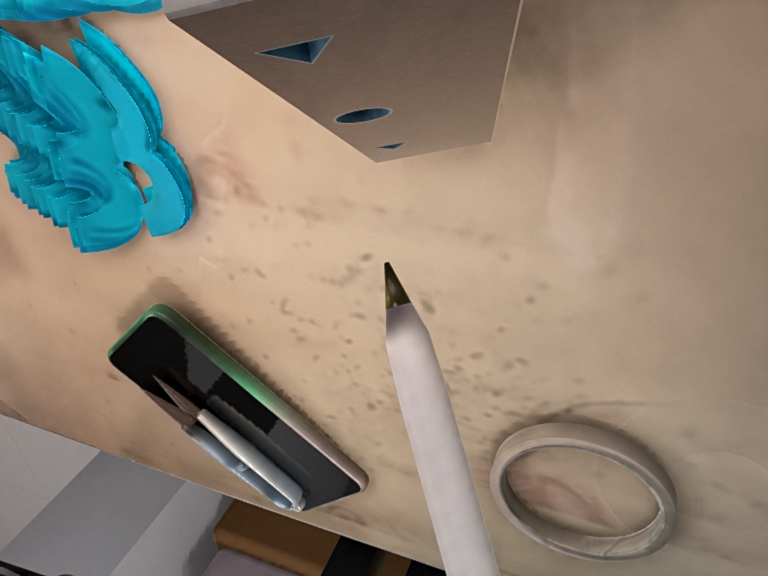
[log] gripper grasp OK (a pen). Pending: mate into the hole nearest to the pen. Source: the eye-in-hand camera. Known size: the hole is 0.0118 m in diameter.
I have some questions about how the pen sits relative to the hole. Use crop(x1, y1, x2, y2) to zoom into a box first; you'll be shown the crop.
crop(200, 60, 620, 480)
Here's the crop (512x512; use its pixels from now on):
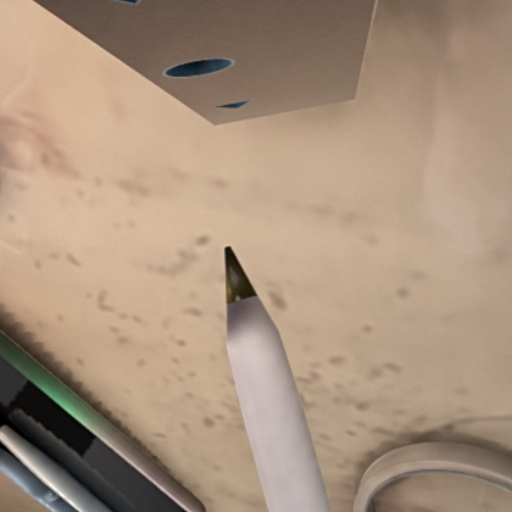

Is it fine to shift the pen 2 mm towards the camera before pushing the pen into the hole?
No. Swing the pen's rear end 6° left and 9° away from the camera, pivoting on its leading end. Then make that move, and slide it straight in.

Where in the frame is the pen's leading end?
(227, 246)

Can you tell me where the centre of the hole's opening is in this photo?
(198, 68)

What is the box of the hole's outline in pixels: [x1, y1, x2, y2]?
[165, 58, 231, 76]

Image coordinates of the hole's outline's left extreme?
(164, 73)

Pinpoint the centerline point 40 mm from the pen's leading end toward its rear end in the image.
(289, 468)

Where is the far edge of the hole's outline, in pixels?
(199, 75)

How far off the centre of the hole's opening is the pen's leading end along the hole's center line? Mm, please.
31 mm

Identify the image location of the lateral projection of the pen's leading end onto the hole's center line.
(227, 247)

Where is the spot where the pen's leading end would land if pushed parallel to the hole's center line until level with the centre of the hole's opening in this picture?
(198, 70)
